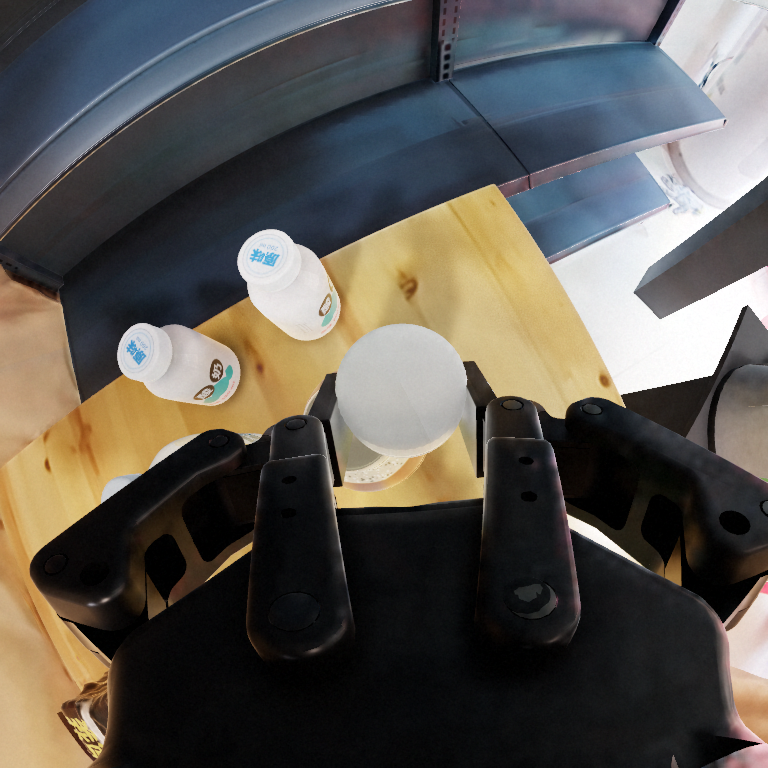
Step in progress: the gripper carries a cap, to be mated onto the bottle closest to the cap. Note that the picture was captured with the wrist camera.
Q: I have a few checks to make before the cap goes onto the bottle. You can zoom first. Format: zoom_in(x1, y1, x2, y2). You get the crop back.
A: zoom_in(150, 180, 520, 550)
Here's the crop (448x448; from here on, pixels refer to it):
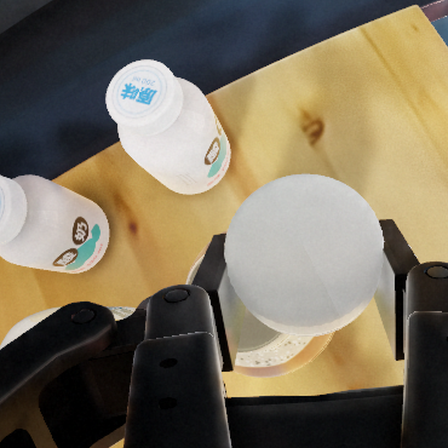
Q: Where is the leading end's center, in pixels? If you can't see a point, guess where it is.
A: (306, 263)
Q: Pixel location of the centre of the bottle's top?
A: (239, 297)
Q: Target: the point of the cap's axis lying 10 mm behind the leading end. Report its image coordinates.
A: (304, 252)
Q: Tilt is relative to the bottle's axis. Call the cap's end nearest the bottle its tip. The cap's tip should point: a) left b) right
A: a
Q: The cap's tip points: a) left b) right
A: b
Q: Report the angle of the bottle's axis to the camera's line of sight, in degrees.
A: 9
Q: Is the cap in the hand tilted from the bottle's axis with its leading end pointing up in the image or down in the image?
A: down
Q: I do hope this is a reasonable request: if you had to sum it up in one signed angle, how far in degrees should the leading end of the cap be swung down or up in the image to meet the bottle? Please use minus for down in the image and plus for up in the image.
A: +11°
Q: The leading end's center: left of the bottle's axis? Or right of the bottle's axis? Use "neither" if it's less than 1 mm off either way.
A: right
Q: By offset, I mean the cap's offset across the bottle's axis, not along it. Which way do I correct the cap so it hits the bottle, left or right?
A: left
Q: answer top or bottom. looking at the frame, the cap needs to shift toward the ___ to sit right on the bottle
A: bottom
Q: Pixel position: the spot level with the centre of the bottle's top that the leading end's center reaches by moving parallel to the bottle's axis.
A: (307, 265)
